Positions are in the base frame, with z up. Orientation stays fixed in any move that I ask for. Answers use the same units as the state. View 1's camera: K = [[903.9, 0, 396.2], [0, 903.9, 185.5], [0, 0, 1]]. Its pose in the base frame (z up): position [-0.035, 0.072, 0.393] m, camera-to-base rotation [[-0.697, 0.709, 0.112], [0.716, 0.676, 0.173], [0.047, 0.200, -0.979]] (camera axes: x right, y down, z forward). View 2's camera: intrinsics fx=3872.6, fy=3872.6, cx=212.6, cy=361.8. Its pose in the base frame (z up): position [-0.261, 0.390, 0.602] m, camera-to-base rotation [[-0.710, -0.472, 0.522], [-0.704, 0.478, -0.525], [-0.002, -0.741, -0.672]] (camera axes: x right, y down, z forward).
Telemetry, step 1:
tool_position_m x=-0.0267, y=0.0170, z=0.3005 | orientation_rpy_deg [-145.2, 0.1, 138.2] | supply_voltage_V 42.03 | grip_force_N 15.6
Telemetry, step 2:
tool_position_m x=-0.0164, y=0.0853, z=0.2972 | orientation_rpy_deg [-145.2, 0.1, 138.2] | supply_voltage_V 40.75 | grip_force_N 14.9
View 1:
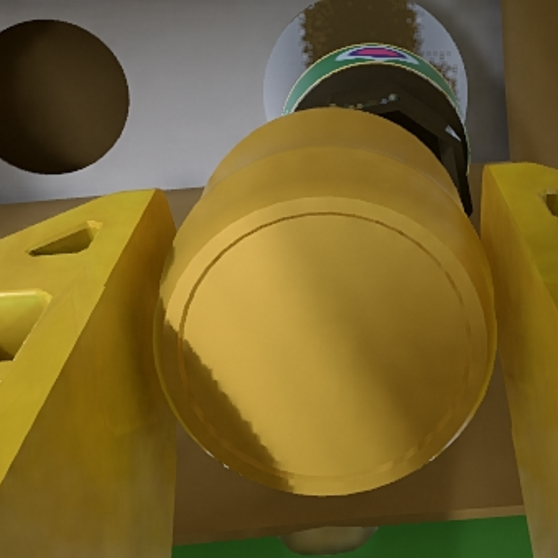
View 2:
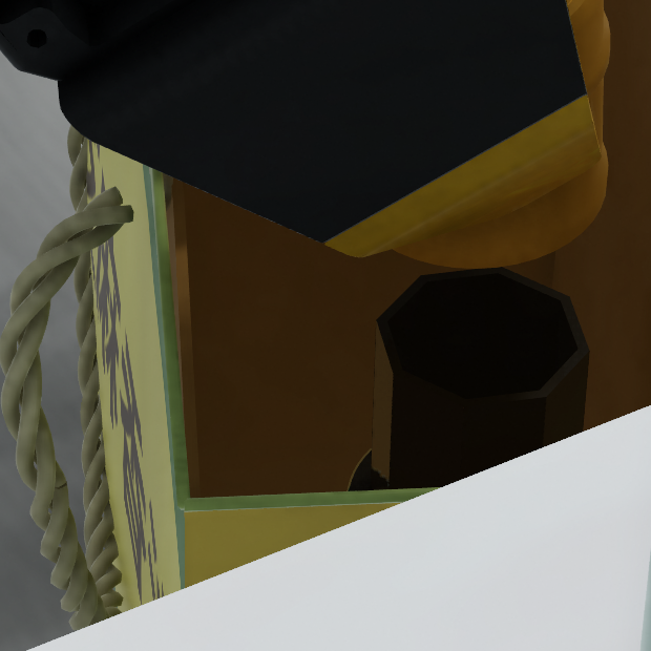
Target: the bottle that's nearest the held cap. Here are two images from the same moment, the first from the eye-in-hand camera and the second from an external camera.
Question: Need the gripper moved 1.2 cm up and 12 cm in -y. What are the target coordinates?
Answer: x=-0.0164, y=-0.0347, z=0.3092
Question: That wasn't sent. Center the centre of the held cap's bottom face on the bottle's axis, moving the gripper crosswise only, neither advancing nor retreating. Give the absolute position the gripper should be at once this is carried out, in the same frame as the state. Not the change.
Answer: x=-0.0222, y=0.0892, z=0.2972
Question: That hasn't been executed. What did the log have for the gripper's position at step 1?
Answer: x=-0.0267, y=0.0170, z=0.3005
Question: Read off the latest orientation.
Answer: [-145.2, 0.1, 138.2]
